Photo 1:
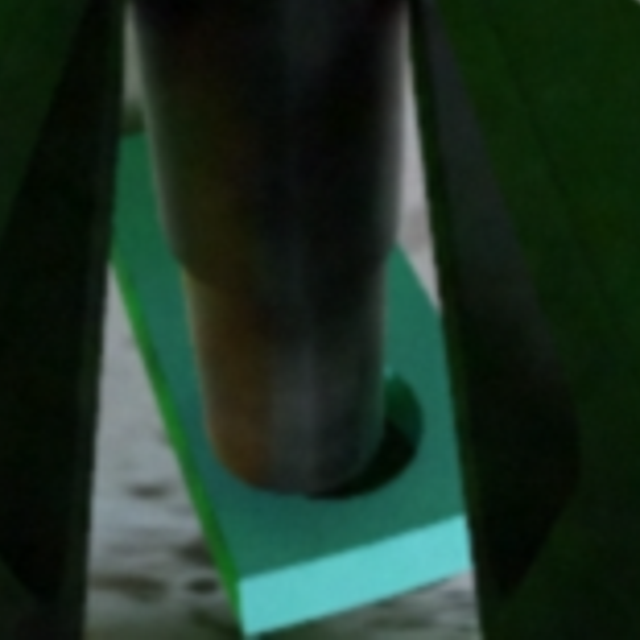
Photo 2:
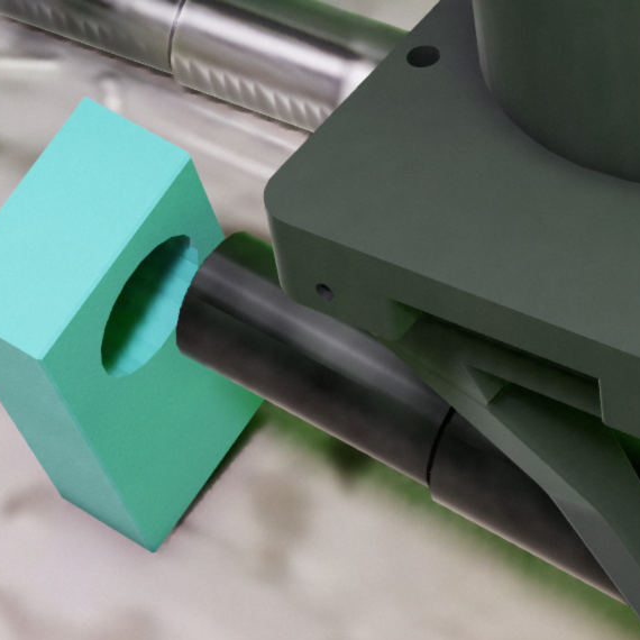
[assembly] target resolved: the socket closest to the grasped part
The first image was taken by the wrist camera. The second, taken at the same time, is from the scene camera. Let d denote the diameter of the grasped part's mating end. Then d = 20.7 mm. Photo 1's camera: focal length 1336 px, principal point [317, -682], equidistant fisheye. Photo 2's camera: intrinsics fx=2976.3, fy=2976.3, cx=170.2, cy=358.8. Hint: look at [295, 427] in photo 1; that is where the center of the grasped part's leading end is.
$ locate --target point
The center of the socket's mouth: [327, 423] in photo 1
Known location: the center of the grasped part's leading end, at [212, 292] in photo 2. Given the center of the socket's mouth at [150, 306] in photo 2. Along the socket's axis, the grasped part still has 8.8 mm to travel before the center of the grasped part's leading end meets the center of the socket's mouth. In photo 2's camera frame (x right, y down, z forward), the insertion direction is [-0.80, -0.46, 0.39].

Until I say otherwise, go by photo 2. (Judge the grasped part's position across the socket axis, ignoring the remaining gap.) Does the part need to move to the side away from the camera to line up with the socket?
Yes

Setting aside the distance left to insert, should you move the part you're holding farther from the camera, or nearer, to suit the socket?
Farther

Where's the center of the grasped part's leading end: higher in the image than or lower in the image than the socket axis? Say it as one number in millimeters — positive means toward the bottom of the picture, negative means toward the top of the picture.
-6.6

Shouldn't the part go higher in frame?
No

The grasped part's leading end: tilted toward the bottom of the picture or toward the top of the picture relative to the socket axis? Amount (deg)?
down, 1.5°

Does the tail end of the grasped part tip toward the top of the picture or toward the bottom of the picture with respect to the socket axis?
up

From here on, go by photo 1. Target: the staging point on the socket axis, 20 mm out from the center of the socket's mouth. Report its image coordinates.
[329, 345]

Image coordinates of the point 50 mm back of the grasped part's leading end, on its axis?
[280, 190]

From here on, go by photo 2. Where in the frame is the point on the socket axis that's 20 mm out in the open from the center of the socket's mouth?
[256, 367]

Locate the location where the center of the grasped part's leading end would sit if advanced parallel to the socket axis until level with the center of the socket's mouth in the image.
[166, 265]

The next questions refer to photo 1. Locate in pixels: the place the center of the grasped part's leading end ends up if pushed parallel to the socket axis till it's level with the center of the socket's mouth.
[295, 458]
